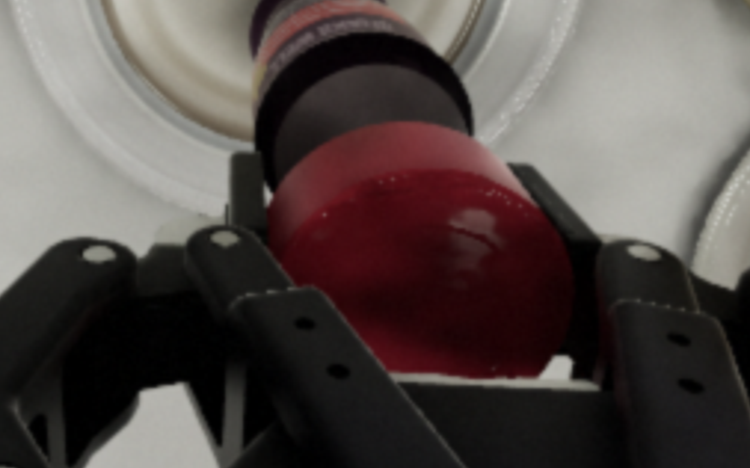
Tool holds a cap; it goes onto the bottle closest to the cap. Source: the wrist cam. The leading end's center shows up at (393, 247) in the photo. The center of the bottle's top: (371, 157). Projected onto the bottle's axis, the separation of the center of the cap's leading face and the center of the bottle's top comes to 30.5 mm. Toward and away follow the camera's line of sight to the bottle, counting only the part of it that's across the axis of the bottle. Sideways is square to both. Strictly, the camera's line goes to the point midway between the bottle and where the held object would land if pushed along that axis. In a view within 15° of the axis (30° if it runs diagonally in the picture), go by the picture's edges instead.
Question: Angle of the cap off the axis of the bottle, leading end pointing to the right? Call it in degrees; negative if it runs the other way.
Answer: 0

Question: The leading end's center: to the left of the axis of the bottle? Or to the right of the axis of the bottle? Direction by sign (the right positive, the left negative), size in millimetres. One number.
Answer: -2.5

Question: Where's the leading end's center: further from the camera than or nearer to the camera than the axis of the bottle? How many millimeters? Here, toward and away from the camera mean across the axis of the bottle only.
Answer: 4.4 mm further

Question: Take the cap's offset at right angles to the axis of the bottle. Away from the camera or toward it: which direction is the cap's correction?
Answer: Toward the camera.
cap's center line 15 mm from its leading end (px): (410, 291)
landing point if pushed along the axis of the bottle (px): (367, 178)
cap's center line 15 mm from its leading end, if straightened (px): (410, 291)
